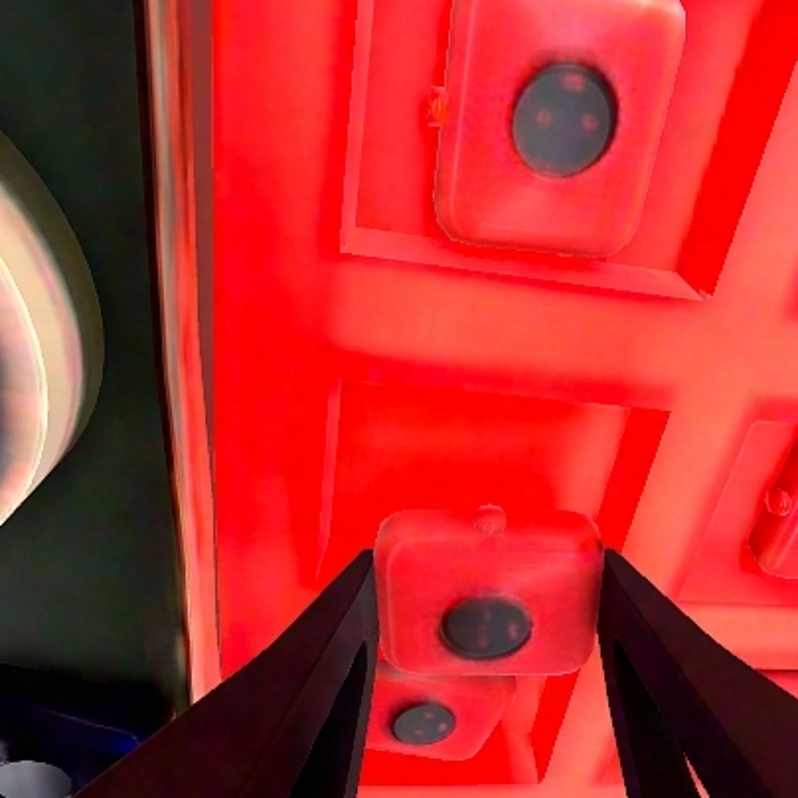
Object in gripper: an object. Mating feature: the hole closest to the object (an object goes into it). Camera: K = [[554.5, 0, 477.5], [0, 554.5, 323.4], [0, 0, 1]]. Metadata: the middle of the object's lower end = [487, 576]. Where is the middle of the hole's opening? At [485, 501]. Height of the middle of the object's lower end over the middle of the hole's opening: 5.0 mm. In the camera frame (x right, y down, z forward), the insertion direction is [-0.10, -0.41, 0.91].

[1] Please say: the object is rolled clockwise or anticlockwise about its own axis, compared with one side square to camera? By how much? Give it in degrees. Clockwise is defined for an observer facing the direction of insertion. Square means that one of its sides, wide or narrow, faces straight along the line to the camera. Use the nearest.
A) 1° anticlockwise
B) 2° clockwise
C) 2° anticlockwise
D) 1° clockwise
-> B
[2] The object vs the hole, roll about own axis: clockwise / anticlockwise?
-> anticlockwise
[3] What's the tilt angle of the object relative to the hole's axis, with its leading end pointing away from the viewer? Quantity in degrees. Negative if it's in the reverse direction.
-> +3
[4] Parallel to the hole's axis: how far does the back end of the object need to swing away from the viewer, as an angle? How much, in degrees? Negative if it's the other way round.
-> +3
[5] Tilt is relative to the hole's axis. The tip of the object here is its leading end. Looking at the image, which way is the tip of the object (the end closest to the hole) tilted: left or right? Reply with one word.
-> right
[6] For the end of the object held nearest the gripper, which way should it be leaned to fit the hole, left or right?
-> right
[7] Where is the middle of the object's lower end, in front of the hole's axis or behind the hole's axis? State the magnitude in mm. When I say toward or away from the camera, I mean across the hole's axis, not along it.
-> 14 mm behind
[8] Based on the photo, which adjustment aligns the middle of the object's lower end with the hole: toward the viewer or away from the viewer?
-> toward
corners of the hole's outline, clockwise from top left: [329, 376], [672, 409], [605, 597], [313, 585]
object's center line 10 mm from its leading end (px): [488, 621]
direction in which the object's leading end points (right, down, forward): [0.00, -0.37, 0.93]
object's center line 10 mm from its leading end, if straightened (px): [494, 623]
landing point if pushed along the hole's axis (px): [484, 556]
